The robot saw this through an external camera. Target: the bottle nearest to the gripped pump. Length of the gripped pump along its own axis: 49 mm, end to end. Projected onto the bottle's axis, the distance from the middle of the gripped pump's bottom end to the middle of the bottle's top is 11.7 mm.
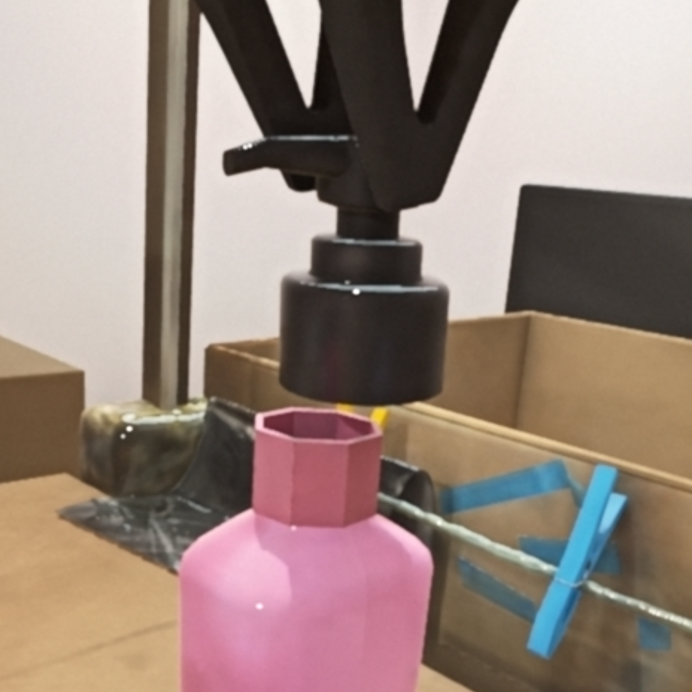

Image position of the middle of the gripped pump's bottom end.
[361, 382]

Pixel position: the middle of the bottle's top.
[318, 424]

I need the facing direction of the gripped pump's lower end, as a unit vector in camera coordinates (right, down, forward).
[-0.06, 0.93, 0.37]

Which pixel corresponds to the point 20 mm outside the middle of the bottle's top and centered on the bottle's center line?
[324, 335]

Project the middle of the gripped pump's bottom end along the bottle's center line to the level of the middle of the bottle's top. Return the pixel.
[357, 434]

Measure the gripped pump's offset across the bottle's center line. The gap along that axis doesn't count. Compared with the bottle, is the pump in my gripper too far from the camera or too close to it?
It's too close to the camera.

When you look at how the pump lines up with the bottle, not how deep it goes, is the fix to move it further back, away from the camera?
Yes

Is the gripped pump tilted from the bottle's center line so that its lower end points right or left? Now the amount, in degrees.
2° right

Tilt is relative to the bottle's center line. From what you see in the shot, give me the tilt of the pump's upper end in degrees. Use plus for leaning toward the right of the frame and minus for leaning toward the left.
-2°

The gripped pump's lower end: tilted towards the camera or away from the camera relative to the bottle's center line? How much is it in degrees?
3° away

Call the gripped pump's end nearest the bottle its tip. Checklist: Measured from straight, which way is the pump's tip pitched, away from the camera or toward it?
The tip is pitched 3° away from the camera.
